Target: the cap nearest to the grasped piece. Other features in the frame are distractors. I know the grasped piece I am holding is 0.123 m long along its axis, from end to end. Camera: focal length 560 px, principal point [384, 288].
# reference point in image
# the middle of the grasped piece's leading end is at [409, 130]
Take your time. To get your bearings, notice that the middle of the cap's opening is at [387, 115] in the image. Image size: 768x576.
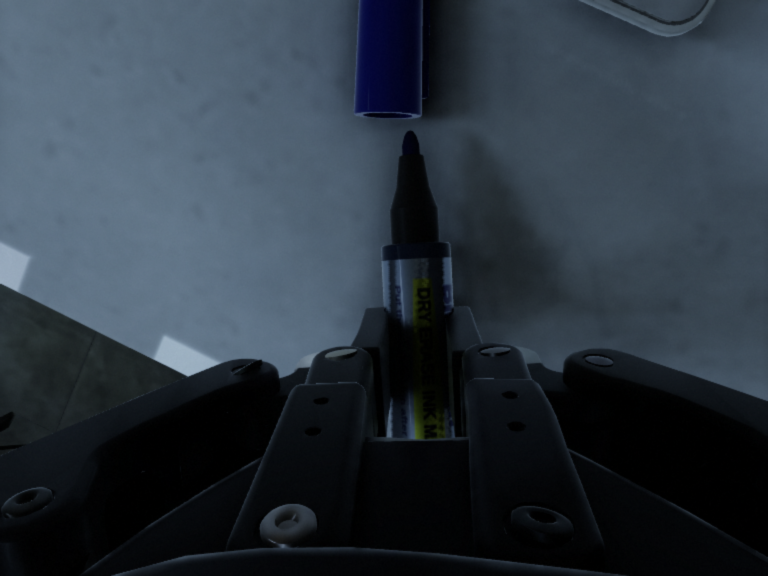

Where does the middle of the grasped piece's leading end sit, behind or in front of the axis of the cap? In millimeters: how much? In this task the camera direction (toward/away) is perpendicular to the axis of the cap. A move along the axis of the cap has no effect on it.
Hard to tell from this view: probably between 12 mm in front and 1 mm in front. A closer look or another angle would help.
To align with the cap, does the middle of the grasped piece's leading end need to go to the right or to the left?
left
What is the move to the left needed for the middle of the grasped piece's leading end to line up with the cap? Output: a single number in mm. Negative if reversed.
6
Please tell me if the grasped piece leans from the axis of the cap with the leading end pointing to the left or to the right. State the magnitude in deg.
5° left
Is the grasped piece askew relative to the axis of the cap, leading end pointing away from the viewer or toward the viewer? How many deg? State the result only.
10° away
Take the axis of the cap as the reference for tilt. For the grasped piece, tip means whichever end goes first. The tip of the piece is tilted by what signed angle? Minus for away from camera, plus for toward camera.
-10°
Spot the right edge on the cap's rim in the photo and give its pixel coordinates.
[412, 116]
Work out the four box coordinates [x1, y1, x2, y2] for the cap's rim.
[362, 112, 412, 118]
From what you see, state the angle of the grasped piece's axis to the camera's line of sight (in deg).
76
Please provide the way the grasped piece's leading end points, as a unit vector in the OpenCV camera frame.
[-0.05, -1.00, -0.02]
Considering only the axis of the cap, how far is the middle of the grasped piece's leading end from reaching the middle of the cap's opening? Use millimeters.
4 mm
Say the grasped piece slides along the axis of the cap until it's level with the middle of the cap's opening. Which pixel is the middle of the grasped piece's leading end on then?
[410, 113]
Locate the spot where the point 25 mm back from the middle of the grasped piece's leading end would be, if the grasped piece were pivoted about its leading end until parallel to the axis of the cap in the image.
[406, 224]
